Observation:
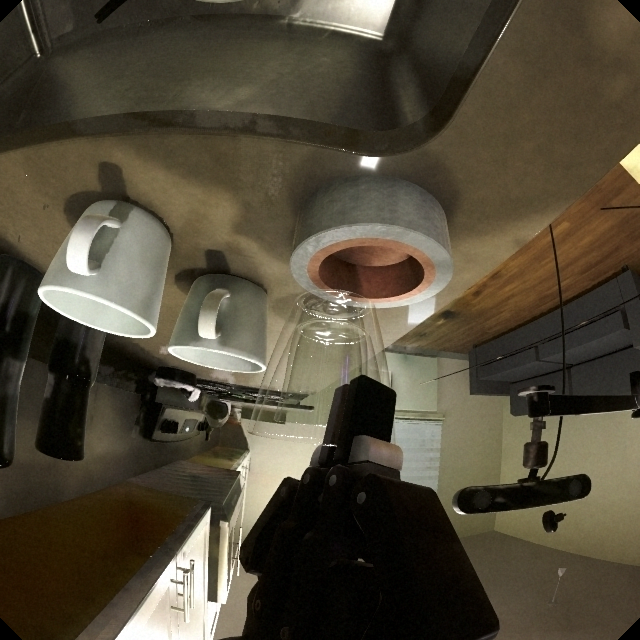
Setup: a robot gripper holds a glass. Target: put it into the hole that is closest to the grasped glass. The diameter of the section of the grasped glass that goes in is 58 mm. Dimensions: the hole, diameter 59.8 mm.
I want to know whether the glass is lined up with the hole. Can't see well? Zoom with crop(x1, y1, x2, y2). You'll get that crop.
crop(180, 200, 470, 490)
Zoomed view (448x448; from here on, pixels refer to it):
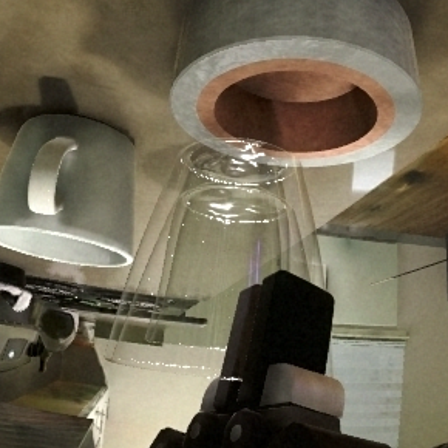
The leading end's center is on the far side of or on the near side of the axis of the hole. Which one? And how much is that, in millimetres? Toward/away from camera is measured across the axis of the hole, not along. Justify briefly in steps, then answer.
Leading end at [238, 162], hole at [295, 117]
Gap along the axis ≈ 15.0 mm
Pushed straight in, it lands at [241, 127]
Its miss has a component of 12.7 px to the far side
Scale that way ≈ 1.28 px/mm
Offset = 12.7 / 1.28 = 9.9 mm
=> 9.9 mm to the far side
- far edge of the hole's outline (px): [289, 152]
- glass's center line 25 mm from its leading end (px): [233, 227]
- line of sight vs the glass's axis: 67°
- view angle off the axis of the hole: 61°
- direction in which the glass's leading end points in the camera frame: [0.09, -0.93, 0.35]
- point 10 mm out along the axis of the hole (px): [294, 142]
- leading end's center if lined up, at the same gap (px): [294, 155]
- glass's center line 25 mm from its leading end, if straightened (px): [233, 227]
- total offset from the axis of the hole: 22.3 mm
